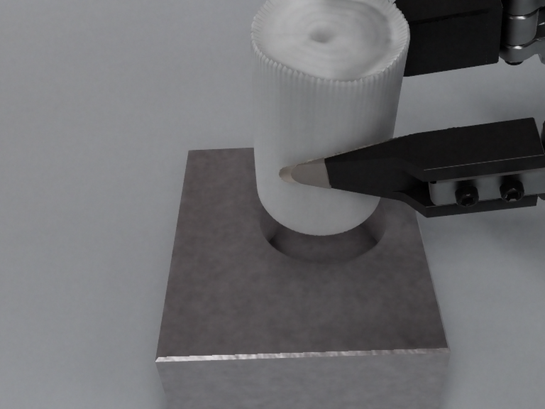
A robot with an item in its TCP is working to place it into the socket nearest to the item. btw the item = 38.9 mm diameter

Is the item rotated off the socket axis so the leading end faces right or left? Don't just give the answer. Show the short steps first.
Leading end at (318, 187)
50 mm back along its center line: (327, 68)
If it were straight, that would be at (317, 42)
The difference has a component of 9.0 px right
At about 3.95 px/mm, that's 9.0 / 3.95 = 2.3 mm
Its rear end leans asin(2.3 / 50) = 3° that way, so its leading end points left
Answer: Left

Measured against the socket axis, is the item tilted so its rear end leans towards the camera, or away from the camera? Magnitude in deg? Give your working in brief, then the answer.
If it were straight, the item would be seen about 49° from end-on
It's seen about 36° from end-on
Its rear end leans 49 - 36 = 13° towards the camera, so its leading end points away from the camera
Answer: Towards, 13°

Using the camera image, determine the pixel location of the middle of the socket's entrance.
(322, 216)

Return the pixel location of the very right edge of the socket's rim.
(387, 216)

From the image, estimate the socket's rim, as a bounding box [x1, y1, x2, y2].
[259, 176, 387, 263]

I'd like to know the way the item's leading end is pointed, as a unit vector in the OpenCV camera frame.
[0.02, 0.57, 0.82]

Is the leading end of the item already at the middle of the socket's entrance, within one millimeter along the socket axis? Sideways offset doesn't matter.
No

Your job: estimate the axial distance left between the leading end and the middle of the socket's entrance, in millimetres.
12.0 mm

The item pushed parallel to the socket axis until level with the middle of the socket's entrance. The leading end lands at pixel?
(318, 215)

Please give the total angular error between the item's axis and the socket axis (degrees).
13°
